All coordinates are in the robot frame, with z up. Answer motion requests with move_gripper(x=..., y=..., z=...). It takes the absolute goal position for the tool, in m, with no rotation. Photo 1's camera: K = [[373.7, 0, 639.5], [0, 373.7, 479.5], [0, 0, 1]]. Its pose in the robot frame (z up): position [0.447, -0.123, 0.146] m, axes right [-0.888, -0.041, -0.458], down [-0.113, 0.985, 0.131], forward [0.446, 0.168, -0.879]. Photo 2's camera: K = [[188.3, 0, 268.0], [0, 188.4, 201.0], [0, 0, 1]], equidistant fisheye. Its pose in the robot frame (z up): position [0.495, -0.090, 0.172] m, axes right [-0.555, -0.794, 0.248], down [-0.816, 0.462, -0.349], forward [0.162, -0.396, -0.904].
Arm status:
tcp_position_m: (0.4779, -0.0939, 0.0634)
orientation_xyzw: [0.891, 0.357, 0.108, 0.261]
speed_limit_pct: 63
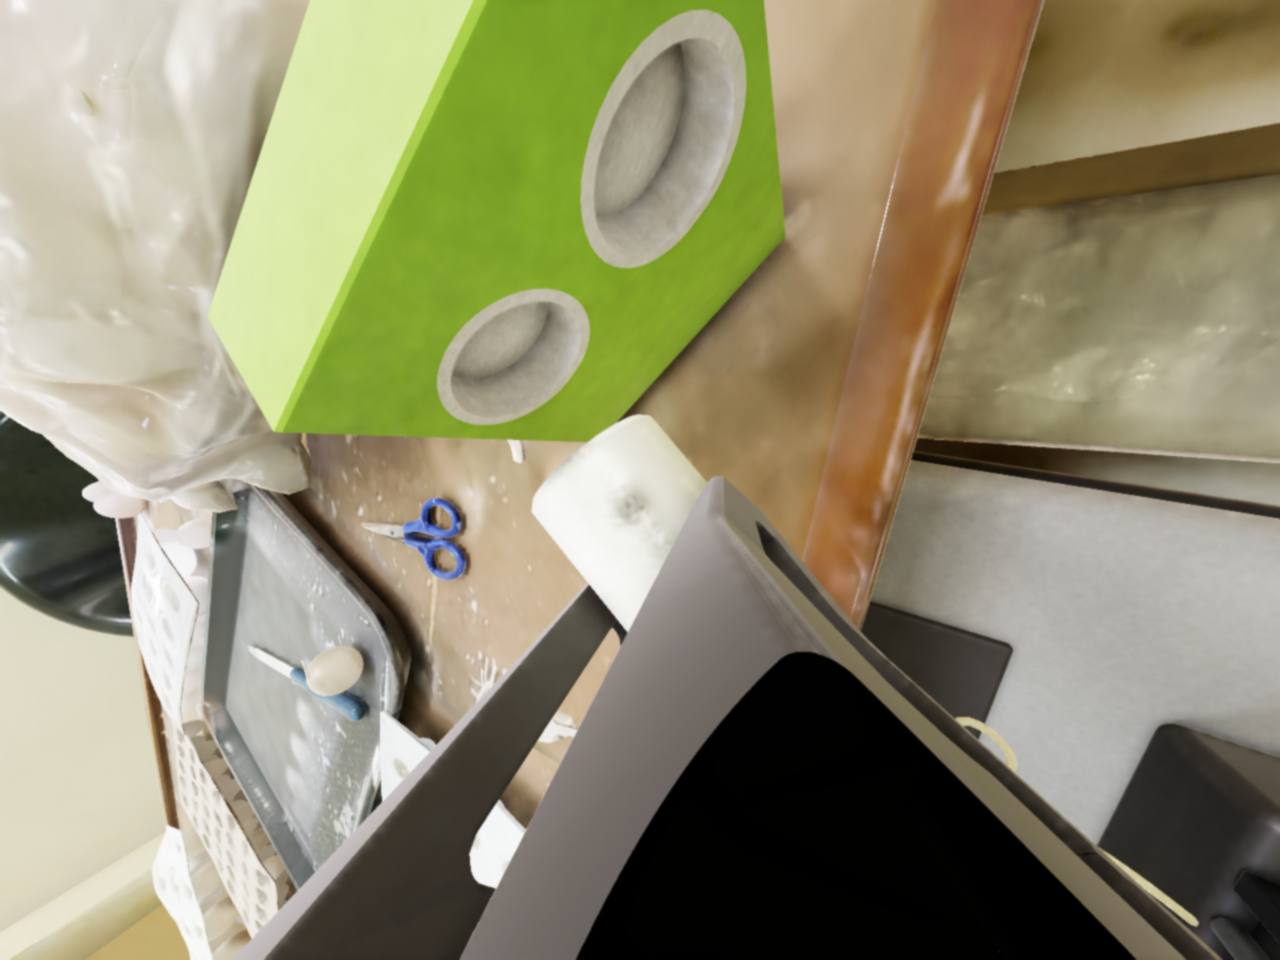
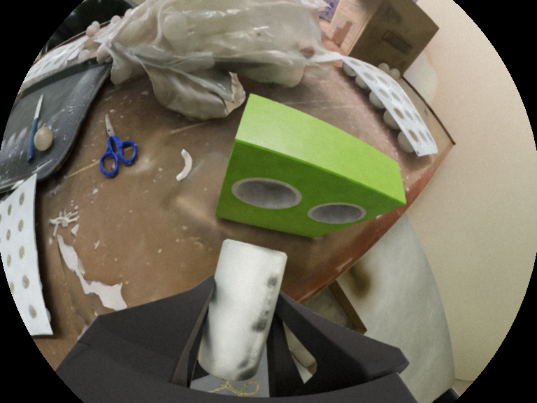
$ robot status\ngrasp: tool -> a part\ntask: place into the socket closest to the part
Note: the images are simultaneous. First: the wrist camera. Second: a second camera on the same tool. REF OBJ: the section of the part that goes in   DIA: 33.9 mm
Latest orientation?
[0.891, 0.357, 0.108, 0.261]
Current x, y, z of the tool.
(0.4779, -0.0939, 0.0634)
